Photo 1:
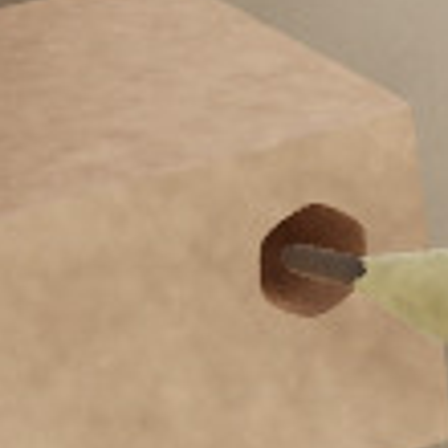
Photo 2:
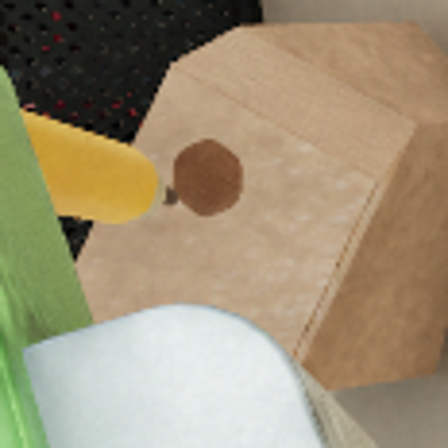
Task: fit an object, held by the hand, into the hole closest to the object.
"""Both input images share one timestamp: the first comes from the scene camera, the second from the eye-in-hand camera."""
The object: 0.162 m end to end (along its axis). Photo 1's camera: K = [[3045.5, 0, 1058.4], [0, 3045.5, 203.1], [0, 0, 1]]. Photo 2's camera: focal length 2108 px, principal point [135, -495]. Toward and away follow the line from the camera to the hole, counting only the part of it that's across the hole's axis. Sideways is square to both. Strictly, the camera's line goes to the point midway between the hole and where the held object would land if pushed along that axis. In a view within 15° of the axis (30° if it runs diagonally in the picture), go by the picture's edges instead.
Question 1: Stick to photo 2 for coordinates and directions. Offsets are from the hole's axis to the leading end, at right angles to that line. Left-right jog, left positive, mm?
-3.3 mm
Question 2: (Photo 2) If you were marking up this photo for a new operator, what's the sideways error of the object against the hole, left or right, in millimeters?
Left, 3.3 mm
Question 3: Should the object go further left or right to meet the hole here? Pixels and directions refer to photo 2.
right
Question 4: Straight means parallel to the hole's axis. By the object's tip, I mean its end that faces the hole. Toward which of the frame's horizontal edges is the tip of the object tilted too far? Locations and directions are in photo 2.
Toward the bottom edge
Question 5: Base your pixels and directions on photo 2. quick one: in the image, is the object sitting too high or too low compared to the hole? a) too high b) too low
b
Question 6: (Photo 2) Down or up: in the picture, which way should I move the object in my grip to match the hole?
up
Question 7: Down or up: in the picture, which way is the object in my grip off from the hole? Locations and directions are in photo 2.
down
